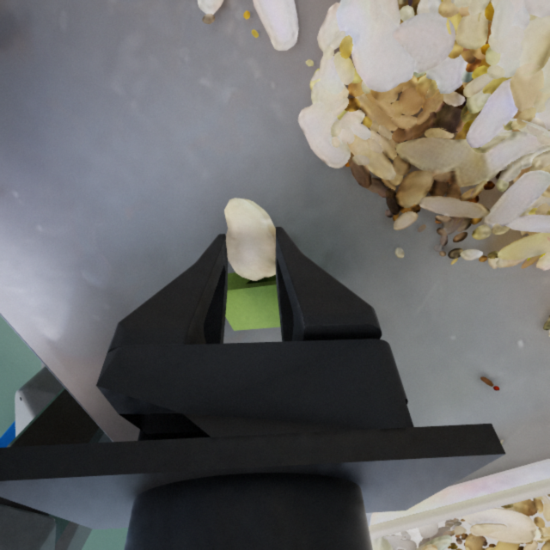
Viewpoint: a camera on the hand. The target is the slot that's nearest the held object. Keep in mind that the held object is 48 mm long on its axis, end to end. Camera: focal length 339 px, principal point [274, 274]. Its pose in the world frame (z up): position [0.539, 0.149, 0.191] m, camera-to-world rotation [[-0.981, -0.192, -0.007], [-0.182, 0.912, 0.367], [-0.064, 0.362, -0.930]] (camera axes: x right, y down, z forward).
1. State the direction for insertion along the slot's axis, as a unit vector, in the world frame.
[-0.42, 0.83, -0.36]
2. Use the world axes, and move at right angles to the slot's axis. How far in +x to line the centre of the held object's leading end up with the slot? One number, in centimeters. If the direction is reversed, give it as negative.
-0.52
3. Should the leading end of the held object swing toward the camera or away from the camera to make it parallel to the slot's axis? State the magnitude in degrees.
6 degrees toward
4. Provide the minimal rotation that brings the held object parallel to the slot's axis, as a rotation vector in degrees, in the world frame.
[1, 5, 10]
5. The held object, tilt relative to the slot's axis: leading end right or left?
left
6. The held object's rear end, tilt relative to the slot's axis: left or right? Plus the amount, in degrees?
10 degrees right
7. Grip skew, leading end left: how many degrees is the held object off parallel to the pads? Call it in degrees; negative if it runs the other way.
-7
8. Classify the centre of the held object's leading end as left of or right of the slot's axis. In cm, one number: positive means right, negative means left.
-0.58
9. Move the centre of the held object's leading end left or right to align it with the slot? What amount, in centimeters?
0.58 cm right
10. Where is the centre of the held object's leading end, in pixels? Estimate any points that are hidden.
[257, 279]
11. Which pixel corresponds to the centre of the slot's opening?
[270, 279]
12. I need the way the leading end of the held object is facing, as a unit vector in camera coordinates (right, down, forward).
[0.10, 0.70, 0.70]
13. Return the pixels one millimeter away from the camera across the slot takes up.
1.3
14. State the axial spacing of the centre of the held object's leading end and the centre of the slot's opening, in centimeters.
0.20
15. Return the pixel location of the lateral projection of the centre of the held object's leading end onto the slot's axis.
[269, 276]
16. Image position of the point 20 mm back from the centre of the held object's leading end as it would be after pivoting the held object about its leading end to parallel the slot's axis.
[244, 249]
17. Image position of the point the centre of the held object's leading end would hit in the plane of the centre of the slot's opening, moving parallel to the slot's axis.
[259, 282]
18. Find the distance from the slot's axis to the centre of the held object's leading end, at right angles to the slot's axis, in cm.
0.59
